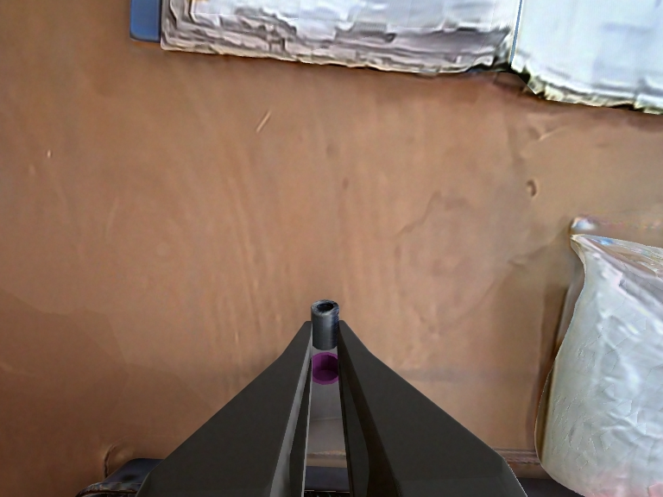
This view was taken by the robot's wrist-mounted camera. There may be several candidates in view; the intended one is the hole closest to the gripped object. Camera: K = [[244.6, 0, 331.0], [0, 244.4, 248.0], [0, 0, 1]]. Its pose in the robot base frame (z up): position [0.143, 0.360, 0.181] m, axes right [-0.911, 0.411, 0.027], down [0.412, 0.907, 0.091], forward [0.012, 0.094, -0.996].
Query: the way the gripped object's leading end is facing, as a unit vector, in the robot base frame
[0.41, 0.89, -0.21]
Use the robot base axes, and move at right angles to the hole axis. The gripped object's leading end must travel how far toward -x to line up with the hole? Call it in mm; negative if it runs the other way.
0.8
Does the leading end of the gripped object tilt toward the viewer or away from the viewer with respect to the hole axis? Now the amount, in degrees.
toward, 5°
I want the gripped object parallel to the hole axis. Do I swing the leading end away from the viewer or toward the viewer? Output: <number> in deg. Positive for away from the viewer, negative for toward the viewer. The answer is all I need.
5
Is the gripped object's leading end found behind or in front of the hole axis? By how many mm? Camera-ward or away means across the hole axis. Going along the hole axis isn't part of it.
in front, 3.8 mm
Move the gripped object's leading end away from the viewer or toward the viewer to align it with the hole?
away
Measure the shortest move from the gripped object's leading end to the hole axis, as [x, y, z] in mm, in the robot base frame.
[-0.8, -0.9, -3.6]
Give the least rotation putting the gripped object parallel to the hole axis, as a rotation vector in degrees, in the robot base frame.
[-5, 2, 0]
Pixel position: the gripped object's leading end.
(324, 341)
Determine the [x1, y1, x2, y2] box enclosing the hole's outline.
[309, 354, 341, 381]
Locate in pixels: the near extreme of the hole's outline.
(325, 381)
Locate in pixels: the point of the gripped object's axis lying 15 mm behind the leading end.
(325, 313)
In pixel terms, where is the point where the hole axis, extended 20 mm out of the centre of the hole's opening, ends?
(325, 336)
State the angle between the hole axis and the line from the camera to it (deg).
41°
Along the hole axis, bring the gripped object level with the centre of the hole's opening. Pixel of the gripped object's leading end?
(324, 373)
